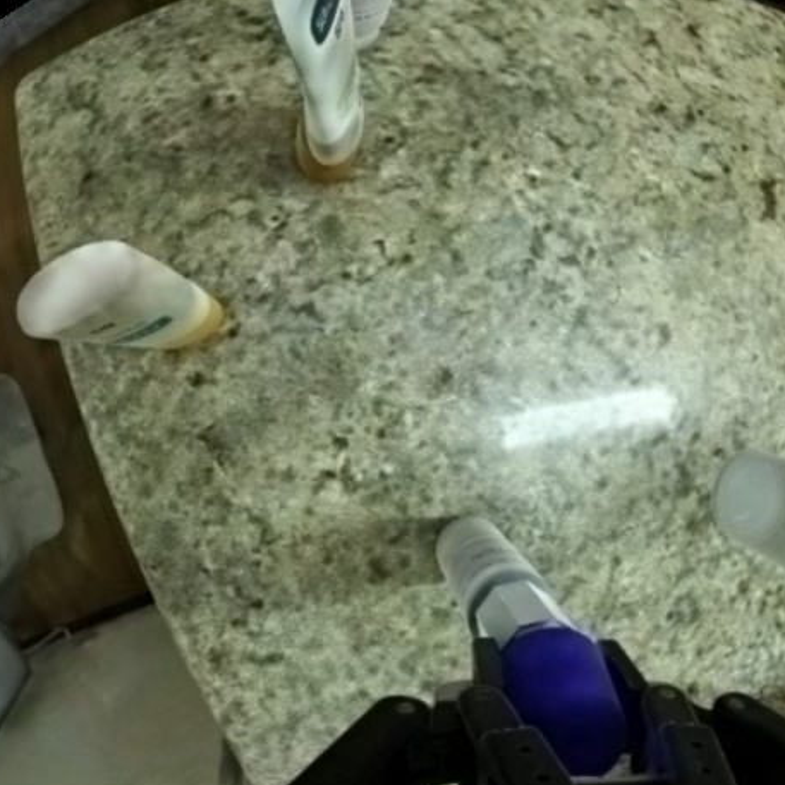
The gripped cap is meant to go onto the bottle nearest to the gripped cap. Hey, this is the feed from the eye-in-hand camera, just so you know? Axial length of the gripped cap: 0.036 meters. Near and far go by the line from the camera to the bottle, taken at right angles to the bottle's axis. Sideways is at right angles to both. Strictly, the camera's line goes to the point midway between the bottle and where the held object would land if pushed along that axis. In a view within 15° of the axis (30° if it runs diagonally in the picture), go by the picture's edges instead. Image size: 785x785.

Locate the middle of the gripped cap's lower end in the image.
[548, 675]
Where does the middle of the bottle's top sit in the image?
[541, 659]
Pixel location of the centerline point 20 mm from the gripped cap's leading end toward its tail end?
[558, 718]
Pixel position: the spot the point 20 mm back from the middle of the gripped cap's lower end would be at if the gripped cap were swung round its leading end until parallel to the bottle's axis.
[571, 712]
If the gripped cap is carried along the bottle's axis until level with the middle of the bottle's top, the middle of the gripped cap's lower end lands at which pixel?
[541, 664]
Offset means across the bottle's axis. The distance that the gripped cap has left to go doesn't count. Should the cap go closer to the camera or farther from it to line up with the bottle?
Closer
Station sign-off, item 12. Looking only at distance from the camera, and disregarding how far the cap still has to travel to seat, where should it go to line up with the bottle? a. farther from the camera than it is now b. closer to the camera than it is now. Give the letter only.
b
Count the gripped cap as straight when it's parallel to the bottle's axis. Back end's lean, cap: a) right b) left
b
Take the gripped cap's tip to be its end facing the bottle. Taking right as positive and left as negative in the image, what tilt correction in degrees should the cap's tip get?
-11°
